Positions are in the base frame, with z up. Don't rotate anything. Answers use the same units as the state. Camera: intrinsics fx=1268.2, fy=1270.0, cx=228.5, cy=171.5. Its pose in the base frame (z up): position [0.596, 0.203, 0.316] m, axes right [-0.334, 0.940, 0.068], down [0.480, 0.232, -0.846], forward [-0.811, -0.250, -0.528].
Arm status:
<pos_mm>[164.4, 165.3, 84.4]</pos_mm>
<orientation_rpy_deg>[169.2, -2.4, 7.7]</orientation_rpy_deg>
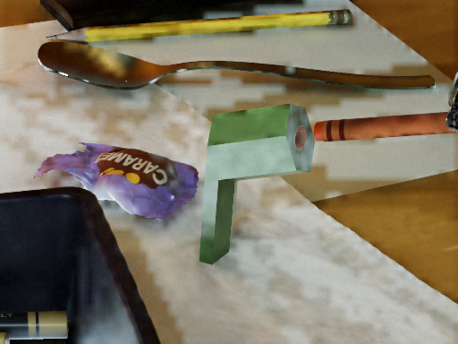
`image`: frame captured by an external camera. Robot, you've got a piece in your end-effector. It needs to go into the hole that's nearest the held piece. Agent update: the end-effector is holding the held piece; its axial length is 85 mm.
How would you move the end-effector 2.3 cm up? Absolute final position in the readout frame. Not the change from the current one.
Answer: [164.4, 165.3, 107.4]
